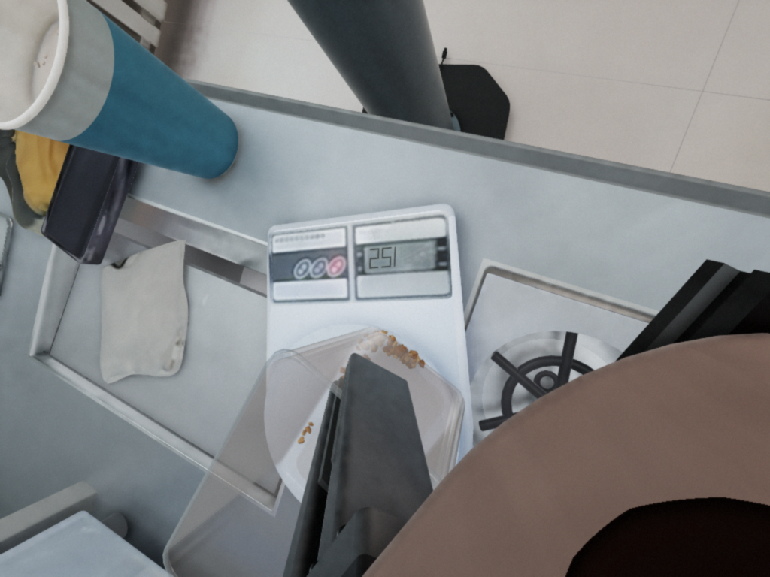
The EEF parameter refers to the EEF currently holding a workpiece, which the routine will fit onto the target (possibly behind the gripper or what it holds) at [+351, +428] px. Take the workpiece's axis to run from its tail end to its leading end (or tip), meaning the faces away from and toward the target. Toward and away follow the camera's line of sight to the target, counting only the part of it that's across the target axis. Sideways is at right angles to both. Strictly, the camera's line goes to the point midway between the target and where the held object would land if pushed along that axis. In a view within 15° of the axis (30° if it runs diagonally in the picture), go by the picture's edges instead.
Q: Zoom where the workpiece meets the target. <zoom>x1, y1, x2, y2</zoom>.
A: <zoom>220, 167, 630, 577</zoom>
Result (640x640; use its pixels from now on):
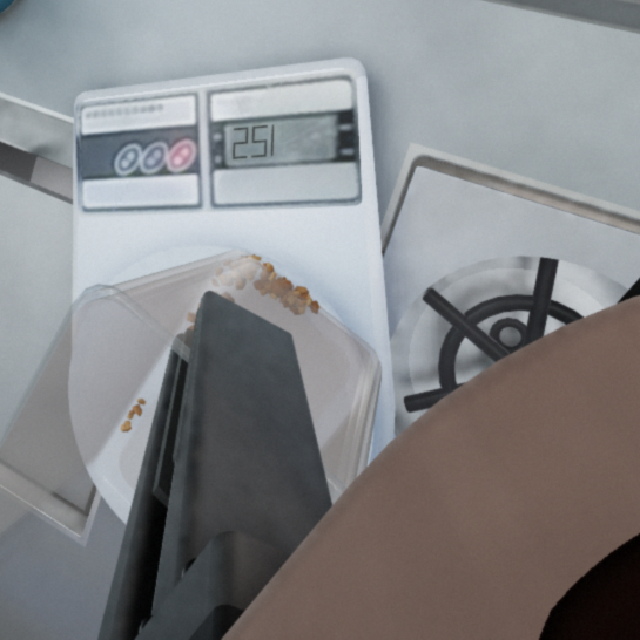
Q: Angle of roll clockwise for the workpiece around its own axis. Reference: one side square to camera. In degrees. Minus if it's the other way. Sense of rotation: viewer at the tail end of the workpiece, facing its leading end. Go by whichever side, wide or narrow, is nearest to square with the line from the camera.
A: -4.1
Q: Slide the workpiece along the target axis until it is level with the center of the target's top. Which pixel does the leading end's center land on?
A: [237, 403]
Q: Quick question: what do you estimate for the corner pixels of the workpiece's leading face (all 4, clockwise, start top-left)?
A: [238, 236], [395, 358], [211, 585], [92, 465]
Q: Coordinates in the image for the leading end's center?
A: [224, 419]
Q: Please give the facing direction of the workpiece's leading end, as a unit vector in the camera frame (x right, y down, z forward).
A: [0.37, -0.09, 0.93]
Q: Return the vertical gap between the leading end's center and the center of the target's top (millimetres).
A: 15.1 mm
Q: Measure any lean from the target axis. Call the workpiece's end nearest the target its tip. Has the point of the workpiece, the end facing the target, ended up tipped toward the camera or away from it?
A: Toward the camera
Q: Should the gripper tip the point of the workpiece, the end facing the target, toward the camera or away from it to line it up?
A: Away from it
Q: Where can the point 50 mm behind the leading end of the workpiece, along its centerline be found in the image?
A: [154, 500]
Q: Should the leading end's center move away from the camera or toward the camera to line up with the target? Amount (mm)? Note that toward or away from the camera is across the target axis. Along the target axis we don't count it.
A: away, 12.9 mm
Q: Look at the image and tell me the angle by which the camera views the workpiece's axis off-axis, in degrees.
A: 37.9°
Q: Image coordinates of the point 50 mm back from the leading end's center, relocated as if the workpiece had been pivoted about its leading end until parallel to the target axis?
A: [163, 488]
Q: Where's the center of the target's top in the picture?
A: [204, 408]
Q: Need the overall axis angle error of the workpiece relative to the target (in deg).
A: 6.3°
